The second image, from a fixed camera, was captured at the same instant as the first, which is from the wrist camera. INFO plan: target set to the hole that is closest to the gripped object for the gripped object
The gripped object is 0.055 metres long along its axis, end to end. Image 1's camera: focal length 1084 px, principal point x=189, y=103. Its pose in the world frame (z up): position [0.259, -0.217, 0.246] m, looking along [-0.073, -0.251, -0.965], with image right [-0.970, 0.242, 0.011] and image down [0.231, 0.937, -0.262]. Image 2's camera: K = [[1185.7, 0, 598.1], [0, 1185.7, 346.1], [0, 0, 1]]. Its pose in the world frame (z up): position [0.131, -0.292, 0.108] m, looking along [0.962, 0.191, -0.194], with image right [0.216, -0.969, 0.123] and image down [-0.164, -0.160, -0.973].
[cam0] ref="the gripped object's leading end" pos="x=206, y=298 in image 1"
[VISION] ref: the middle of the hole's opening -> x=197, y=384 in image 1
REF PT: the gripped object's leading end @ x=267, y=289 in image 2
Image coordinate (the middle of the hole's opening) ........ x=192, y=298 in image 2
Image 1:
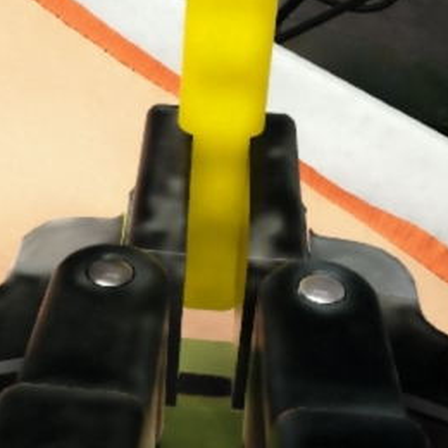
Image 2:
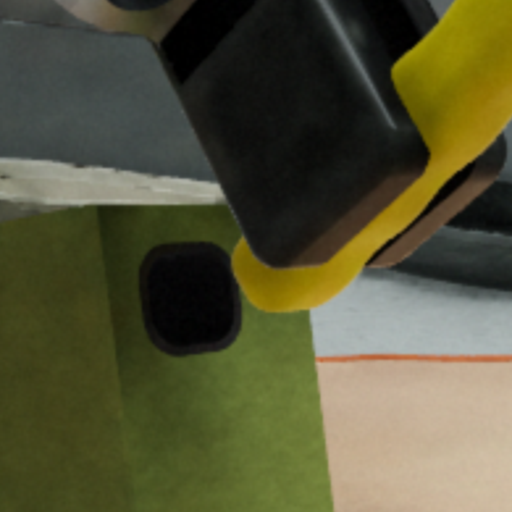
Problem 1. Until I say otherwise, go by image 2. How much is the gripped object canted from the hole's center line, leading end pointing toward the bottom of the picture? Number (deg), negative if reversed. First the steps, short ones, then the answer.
Leading end at x=267, y=289
30 mm back along its center line: x=432, y=115
If it were straight, that would be at x=479, y=262
The difference has a component of 153.3 px toward the top of the picture
At about 10.15 px/mm, that's 153.3 / 10.15 = 15.1 mm
Its back end leans asin(15.1 / 30) = 30° that way, so its leading end points toward the bottom of the picture
Answer: 30

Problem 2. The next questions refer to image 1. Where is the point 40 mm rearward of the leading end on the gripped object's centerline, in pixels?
x=226, y=61

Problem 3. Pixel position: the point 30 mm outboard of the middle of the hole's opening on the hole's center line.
x=215, y=182

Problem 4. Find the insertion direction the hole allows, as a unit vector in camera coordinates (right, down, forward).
[-0.09, 1.00, 0.01]

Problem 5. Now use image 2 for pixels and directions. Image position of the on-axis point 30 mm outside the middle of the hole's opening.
x=383, y=273

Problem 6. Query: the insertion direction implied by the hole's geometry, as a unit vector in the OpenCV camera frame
[-0.85, 0.06, 0.53]

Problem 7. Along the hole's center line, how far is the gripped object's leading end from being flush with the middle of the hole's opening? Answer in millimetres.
12.8 mm

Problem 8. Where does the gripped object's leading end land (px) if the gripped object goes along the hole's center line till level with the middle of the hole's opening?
x=191, y=299

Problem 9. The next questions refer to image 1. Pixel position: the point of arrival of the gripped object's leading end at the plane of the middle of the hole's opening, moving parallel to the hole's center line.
x=198, y=384
